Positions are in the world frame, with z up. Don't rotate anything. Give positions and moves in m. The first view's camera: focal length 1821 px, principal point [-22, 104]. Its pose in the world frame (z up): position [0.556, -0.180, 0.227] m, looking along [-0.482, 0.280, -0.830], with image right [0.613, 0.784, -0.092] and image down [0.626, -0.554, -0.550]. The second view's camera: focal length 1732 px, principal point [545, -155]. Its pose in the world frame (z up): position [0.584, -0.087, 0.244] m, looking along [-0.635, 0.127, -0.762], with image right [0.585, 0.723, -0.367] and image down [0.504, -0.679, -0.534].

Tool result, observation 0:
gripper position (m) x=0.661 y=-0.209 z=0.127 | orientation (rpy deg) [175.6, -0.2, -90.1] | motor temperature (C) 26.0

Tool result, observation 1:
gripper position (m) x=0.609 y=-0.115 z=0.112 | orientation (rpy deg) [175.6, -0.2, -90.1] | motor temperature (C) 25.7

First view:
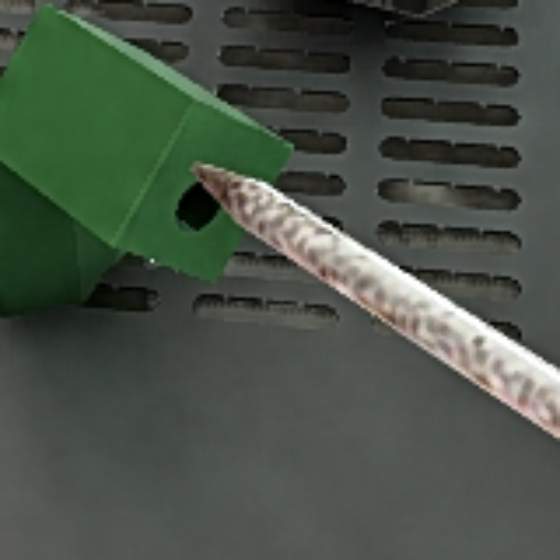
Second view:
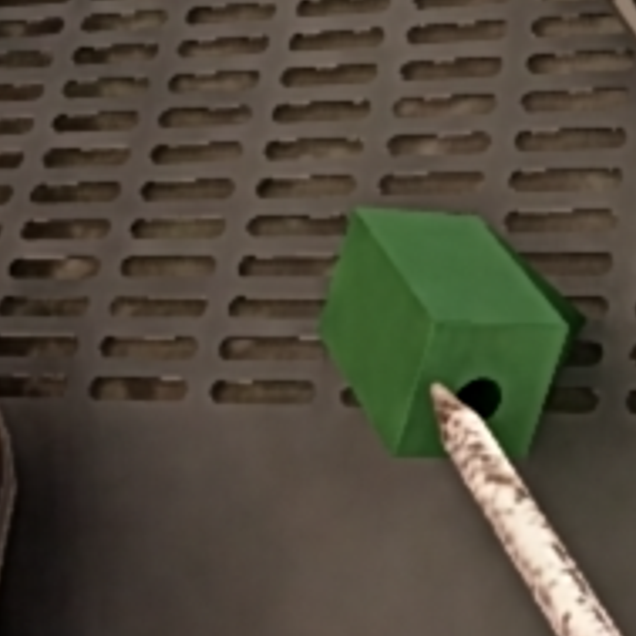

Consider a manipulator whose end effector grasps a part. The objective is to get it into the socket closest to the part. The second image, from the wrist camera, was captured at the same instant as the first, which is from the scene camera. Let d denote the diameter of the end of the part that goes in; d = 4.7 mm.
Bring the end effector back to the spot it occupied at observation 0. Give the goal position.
x=0.661 y=-0.209 z=0.127
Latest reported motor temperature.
25.7 C
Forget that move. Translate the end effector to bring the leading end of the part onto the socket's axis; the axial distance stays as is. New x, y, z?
x=0.612 y=-0.114 z=0.103
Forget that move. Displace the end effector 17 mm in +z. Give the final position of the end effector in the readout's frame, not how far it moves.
x=0.609 y=-0.115 z=0.129
